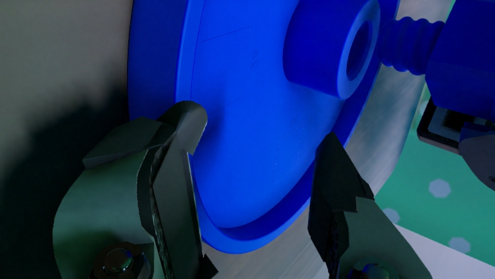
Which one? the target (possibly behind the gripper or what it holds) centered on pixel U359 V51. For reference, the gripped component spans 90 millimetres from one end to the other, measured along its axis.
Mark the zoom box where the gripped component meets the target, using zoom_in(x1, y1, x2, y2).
zoom_in(285, 0, 495, 210)
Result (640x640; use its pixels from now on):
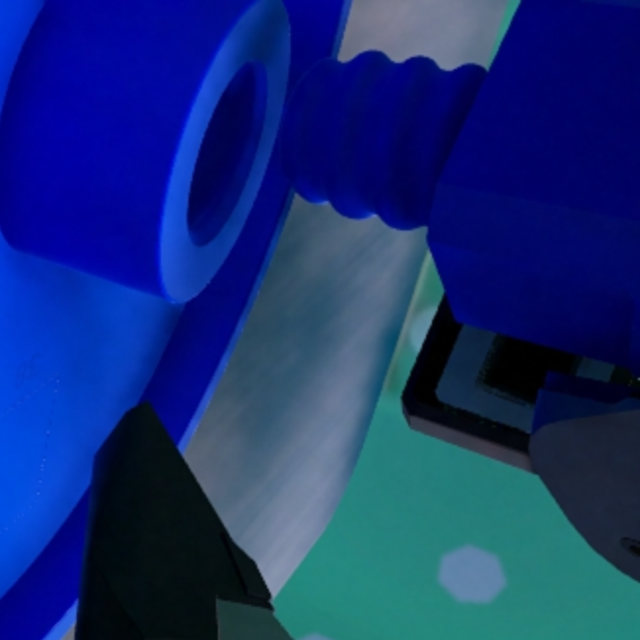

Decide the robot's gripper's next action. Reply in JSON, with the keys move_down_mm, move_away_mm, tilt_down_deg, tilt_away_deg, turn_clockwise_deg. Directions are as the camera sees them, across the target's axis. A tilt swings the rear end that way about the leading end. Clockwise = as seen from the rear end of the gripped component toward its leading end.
{"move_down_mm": 6.9, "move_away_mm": -4.0, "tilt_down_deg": 3, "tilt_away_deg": 9, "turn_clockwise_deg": 0}

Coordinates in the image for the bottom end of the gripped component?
[303, 121]

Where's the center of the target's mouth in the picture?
[227, 155]

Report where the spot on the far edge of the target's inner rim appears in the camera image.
[252, 160]

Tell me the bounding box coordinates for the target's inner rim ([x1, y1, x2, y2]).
[187, 63, 265, 245]

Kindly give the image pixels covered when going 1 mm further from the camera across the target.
2.1

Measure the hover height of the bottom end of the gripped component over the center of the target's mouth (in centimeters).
0.8 cm

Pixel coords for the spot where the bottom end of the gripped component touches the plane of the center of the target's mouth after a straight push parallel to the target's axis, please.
[250, 108]

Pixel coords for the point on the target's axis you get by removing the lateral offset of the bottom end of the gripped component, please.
[280, 169]

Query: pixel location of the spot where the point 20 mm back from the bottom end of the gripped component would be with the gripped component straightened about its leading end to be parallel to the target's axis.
[451, 158]
